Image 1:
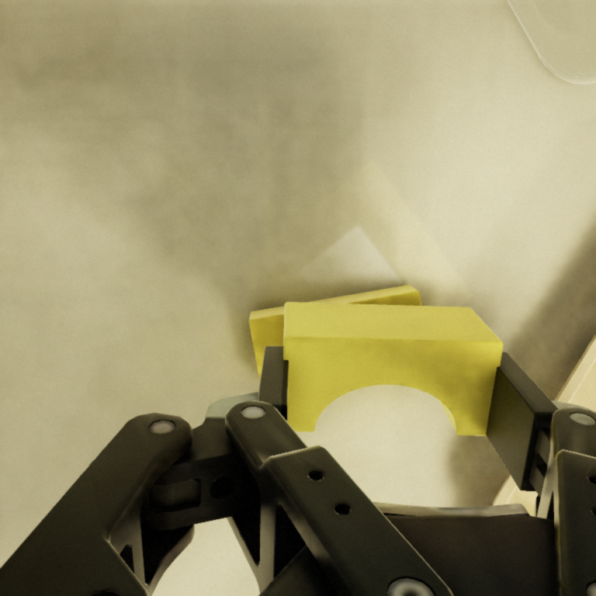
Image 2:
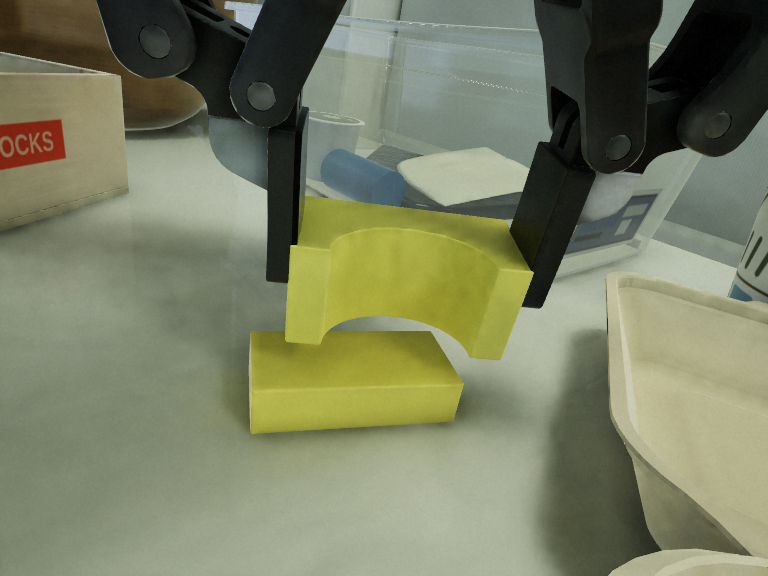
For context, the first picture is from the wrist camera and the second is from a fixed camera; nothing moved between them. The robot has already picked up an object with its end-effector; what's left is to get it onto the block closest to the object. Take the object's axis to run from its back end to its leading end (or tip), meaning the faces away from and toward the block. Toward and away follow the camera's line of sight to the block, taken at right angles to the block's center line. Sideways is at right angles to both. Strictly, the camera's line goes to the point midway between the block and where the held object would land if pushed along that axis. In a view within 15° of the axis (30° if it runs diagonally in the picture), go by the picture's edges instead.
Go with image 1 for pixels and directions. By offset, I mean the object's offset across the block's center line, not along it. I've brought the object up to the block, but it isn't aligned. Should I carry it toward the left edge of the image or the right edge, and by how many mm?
The left edge, 10 mm
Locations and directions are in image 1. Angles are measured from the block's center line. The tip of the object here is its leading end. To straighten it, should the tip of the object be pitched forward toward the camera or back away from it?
The tip should be pitched back away from the camera.
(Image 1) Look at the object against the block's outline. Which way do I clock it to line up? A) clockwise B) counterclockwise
B
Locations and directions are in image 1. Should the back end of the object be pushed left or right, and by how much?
Right, 5°
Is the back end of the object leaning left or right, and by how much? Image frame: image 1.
Left, 5°
